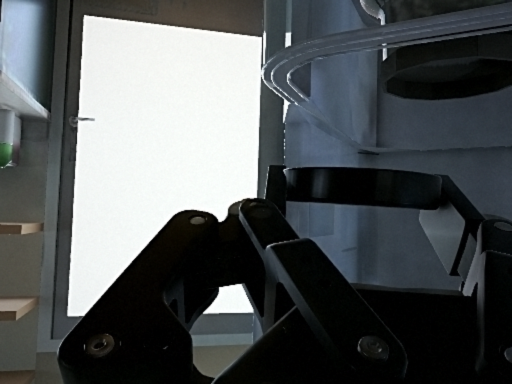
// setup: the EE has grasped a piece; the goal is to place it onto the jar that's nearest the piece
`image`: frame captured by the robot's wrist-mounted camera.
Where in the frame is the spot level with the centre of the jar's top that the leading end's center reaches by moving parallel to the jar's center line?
[360, 79]
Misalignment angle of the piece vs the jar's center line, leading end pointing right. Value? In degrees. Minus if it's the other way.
2
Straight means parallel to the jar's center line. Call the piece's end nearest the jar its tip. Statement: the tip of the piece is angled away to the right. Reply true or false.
true
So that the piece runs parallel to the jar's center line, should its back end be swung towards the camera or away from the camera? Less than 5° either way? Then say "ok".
ok
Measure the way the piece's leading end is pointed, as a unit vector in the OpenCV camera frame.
[0.06, -1.00, 0.02]
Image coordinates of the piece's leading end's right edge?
[441, 177]
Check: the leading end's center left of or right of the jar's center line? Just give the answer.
Left
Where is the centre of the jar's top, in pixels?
[450, 82]
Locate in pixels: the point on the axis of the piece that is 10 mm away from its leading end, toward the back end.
[356, 200]
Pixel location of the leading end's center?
[358, 174]
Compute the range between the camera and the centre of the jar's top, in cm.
18.2 cm
